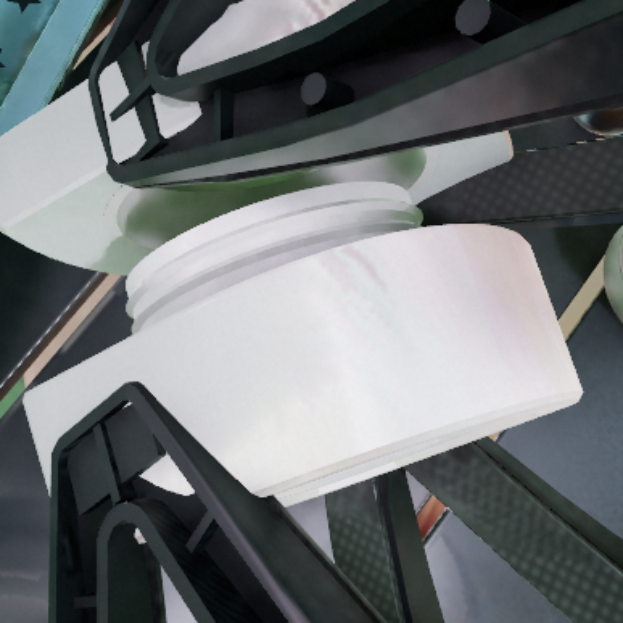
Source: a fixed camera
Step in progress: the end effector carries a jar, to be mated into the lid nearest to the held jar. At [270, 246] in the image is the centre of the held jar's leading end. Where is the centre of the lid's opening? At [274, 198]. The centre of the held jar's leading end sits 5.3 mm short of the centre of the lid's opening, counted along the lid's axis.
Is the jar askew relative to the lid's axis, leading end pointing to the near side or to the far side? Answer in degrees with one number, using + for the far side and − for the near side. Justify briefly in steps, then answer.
Leading end at [270, 246]
20 mm back along its center line: [322, 407]
If it were straight, that would be at [305, 410]
The difference has a component of 1.4 px to the far side
At about 1.42 px/mm, that's 1.4 / 1.42 = 1.0 mm
Its back end leans asin(1.0 / 20) = 3° that way, so its leading end points to the near side
Answer: -3
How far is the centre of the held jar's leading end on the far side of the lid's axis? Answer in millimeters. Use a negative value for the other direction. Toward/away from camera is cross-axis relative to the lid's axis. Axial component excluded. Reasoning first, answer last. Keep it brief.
Leading end at [270, 246], lid at [274, 198]
Gap along the axis ≈ 5.3 mm
Pushed straight in, it lands at [261, 206]
Its miss has a component of 5.3 px to the far side
Scale that way ≈ 2.93 px/mm
Offset = 5.3 / 2.93 = 1.8 mm
Answer: +1.8
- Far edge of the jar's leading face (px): [278, 280]
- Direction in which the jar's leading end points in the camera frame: [-0.31, -0.89, 0.32]
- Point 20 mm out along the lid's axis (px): [310, 358]
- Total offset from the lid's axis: 2.5 mm
